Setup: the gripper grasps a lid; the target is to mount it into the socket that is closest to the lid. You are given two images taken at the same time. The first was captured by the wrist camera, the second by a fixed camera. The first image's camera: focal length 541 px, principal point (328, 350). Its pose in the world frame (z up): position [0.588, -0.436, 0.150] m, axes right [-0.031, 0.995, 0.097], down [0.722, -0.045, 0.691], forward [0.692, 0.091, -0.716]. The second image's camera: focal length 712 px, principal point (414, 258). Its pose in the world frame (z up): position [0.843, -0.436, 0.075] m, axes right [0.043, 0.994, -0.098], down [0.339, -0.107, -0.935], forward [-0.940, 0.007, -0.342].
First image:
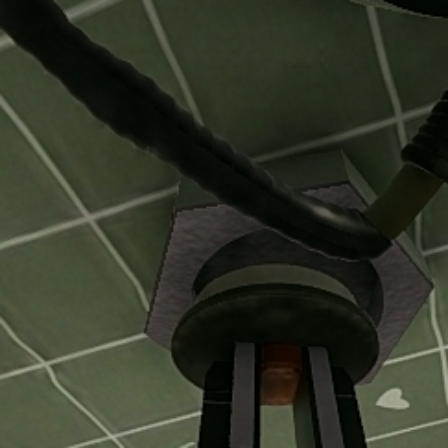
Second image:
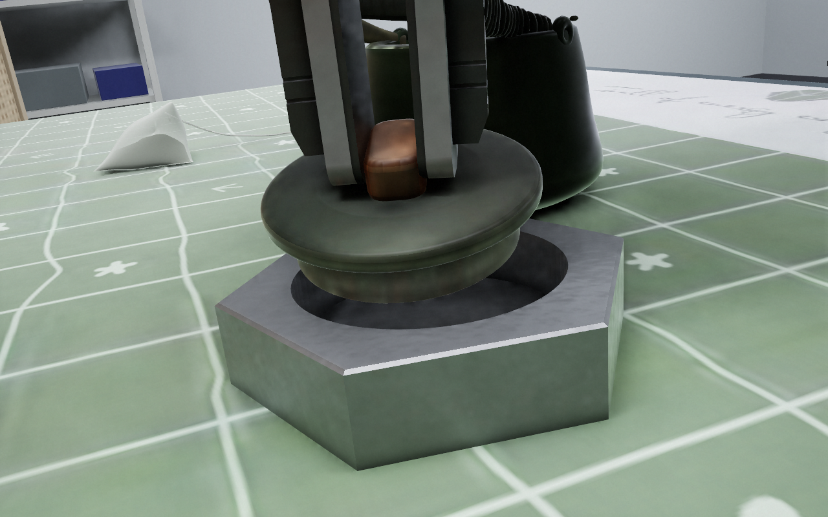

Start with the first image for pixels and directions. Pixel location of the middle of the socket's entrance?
(288, 311)

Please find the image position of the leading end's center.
(276, 318)

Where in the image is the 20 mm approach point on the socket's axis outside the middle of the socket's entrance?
(291, 356)

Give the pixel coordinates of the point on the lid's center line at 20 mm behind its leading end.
(277, 376)

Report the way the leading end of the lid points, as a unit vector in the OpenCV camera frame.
[-0.06, -0.84, 0.55]

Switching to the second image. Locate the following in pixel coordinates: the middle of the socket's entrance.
(428, 268)

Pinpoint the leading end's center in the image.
(407, 236)

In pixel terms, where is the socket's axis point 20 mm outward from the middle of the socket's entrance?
(419, 179)

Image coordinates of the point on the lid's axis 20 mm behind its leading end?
(395, 154)

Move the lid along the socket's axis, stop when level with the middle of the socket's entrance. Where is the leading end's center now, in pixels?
(410, 265)

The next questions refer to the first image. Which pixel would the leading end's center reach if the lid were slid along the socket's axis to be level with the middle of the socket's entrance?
(276, 304)

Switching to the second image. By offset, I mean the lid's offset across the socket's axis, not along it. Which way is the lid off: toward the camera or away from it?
Away from the camera, 3 mm.

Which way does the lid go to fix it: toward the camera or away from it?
Toward the camera, 3 mm.

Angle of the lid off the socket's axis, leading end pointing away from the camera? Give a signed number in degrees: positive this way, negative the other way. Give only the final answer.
13

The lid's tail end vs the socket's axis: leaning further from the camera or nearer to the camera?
Nearer

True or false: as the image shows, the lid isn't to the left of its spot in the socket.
False

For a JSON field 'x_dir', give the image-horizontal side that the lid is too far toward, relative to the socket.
left

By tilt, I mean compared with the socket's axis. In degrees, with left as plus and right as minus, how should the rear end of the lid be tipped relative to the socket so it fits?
-2°

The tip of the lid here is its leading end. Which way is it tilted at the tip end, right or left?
right

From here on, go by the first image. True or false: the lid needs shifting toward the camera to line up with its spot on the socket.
False
